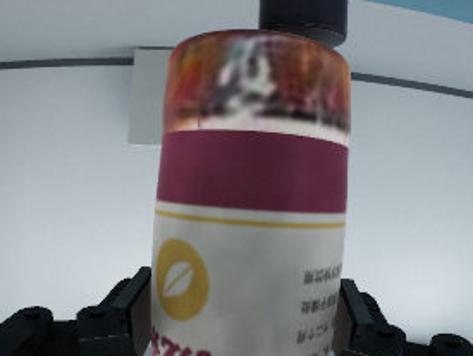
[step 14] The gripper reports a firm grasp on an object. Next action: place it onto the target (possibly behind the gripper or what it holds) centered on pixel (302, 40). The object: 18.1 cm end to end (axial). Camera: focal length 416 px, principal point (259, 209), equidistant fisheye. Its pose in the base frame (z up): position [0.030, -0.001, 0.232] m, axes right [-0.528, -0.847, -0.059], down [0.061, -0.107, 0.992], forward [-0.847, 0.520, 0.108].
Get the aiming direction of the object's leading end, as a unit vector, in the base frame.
[-0.05, 0.02, -1.00]
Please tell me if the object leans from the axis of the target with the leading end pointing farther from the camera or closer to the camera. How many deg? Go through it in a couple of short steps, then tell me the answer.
If it were straight, the object would be seen about 75° from end-on
It's seen about 72° from end-on
Its rear end leans 75 - 72 = 3° closer to the camera, so its leading end points farther from the camera
Final answer: 3 degrees farther
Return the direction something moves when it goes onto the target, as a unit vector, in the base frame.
[0.00, 0.00, -1.00]
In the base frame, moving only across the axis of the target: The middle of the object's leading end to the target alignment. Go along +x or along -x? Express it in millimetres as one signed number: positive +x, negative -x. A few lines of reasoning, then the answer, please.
Move right ≈ 14.2 mm, along [-0.50, -0.87, 0.00]
Move farther from the camera ≈ -5.0 mm, along [-0.87, 0.50, 0.00]
x: 14.2 × -0.5 + -5.0 × -0.87 = -2.7 mm
Final answer: -2.7
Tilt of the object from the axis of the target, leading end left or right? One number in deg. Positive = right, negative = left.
+1
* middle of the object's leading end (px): (259, 56)
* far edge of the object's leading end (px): (262, 78)
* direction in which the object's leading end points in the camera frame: [0.07, -1.00, -0.05]
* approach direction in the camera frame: [0.06, -0.99, -0.11]
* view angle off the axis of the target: 73 degrees
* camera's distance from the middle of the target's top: 14.5 cm
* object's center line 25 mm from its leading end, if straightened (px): (255, 126)
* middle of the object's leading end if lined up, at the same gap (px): (301, 54)
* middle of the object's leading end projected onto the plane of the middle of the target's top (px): (260, 41)
